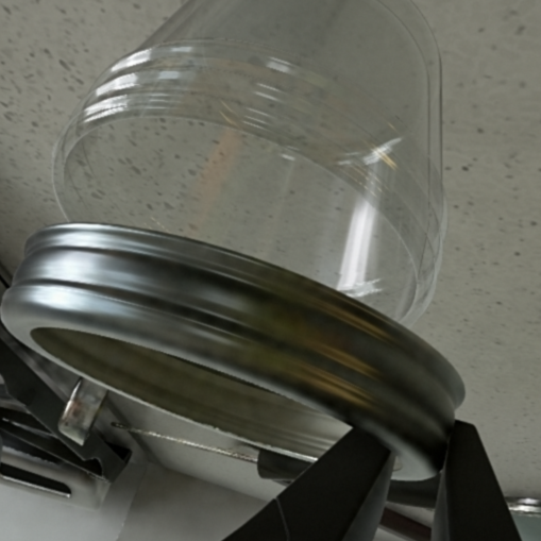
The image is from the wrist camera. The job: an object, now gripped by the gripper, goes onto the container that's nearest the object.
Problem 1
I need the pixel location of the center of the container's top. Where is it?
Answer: [229, 254]
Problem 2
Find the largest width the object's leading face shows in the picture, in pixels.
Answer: 463 px
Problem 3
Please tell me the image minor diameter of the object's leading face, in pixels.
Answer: 121 px
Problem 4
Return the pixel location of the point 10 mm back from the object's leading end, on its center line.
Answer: [220, 379]
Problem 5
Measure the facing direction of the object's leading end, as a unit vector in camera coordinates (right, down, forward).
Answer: [0.31, -0.84, 0.43]
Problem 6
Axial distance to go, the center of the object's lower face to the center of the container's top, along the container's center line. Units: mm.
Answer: 13.5 mm
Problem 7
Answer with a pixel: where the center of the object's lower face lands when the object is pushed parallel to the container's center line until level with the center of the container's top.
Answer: [258, 277]
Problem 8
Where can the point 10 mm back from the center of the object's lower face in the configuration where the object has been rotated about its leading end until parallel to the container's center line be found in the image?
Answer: [219, 377]
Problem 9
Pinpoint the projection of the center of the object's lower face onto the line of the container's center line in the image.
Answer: [206, 309]
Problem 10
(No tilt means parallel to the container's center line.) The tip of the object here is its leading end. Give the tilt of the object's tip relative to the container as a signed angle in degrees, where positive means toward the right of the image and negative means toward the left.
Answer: -2.0°
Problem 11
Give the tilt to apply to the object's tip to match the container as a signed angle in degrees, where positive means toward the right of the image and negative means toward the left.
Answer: +2.0°
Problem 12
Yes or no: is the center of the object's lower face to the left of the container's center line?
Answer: no
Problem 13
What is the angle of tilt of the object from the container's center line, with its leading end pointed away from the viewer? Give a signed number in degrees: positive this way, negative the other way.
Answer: -8.8
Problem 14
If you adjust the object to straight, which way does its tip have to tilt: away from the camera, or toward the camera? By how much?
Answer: Away from the camera, 8.8 degrees
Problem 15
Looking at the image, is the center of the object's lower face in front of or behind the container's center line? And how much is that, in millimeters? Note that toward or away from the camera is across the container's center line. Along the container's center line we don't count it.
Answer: behind, 4.6 mm
